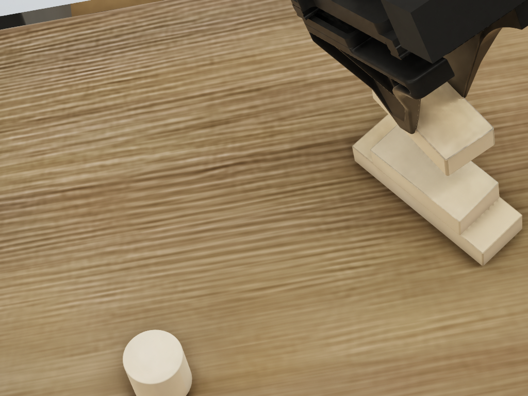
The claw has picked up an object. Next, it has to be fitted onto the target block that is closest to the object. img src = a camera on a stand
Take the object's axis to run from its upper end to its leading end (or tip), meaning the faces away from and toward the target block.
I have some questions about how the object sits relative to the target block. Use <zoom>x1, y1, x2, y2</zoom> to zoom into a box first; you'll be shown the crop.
<zoom>238, 50, 528, 340</zoom>
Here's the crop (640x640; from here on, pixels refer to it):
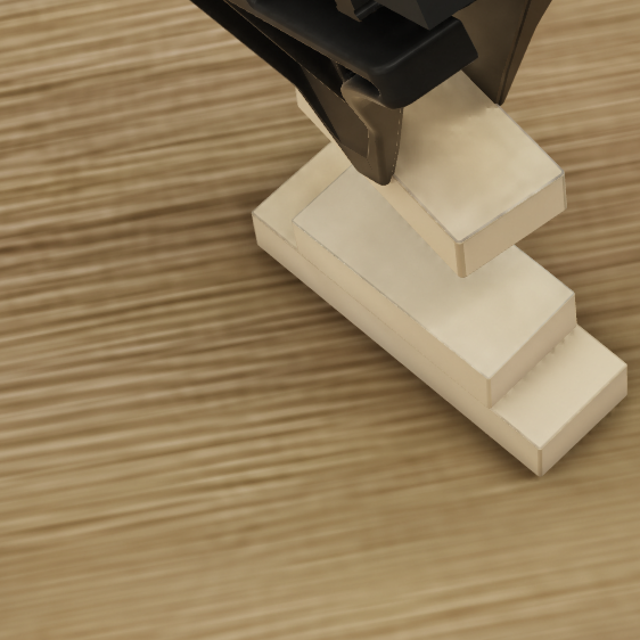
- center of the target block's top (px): (432, 256)
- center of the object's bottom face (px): (430, 155)
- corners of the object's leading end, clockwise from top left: (295, 104), (400, 35), (569, 208), (461, 281)
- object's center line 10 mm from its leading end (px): (428, 130)
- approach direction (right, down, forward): [0.11, 0.48, 0.87]
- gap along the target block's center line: 25 mm
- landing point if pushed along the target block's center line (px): (435, 212)
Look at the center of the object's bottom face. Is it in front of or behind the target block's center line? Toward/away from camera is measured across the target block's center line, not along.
behind
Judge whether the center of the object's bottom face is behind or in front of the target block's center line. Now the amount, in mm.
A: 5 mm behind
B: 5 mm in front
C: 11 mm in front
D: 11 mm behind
D
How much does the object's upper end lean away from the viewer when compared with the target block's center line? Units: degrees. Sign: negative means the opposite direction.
+3
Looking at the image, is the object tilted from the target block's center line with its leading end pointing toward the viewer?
yes
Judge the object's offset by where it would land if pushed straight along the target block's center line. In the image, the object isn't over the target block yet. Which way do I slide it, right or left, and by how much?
Left, 1 mm
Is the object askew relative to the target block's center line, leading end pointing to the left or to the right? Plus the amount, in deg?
0°
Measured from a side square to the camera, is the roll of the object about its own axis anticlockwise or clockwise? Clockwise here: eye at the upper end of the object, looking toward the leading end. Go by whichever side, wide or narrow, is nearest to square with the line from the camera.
anticlockwise
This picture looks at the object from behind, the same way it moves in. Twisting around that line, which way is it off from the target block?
Clockwise.
